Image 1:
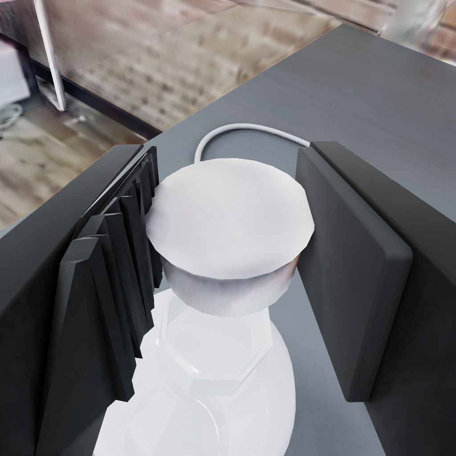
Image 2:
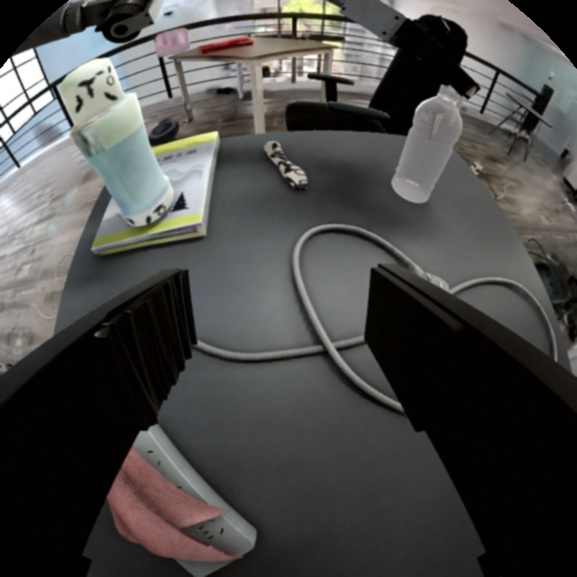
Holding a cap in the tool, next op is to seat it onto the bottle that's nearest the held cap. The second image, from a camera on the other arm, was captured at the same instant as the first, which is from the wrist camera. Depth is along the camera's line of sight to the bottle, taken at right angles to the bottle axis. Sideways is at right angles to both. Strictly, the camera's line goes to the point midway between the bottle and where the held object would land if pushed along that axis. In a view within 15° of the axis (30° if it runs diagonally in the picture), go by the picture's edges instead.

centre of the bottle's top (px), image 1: [217, 320]
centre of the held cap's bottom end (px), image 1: [229, 257]
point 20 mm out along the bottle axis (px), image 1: [233, 273]
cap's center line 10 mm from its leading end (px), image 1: [229, 229]
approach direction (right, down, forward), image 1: [-0.17, 0.63, 0.75]
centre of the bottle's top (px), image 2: [450, 88]
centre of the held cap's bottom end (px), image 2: [460, 90]
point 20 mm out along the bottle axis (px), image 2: [454, 76]
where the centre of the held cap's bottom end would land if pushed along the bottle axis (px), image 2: [459, 93]
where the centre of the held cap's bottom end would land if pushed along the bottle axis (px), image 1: [226, 267]

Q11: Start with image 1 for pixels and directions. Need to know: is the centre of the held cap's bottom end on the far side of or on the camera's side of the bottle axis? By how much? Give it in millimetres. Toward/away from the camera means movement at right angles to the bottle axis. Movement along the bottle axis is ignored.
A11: 14.3 mm to the far side

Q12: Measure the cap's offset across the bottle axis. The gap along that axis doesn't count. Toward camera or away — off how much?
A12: 14.3 mm away from the camera.

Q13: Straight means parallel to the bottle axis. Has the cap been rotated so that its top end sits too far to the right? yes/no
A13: no
